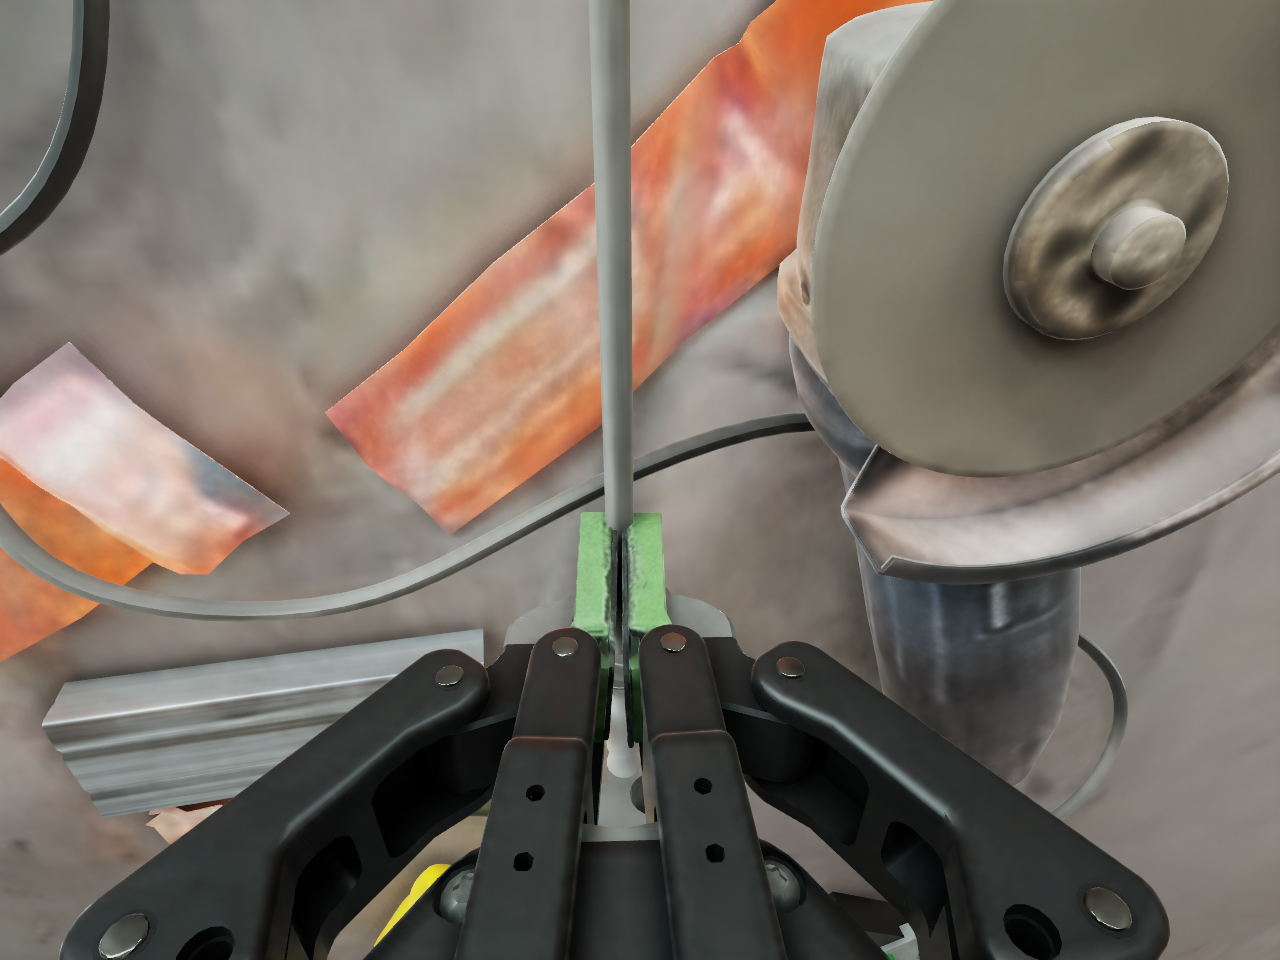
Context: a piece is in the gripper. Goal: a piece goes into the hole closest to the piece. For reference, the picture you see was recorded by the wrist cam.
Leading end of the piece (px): (624, 766)
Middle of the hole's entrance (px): (652, 793)
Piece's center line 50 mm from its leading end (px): (621, 638)
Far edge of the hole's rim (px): (652, 773)
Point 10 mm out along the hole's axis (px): (653, 772)
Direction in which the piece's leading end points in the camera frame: [0.00, 0.85, 0.53]
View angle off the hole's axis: 34°
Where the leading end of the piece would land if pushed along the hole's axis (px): (624, 800)
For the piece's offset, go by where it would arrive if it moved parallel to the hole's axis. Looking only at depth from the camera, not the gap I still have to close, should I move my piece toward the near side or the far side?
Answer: Toward the far side.
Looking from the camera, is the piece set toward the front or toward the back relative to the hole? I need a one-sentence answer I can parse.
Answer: It is set toward the front.
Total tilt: 0°
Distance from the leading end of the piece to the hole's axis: 9 mm
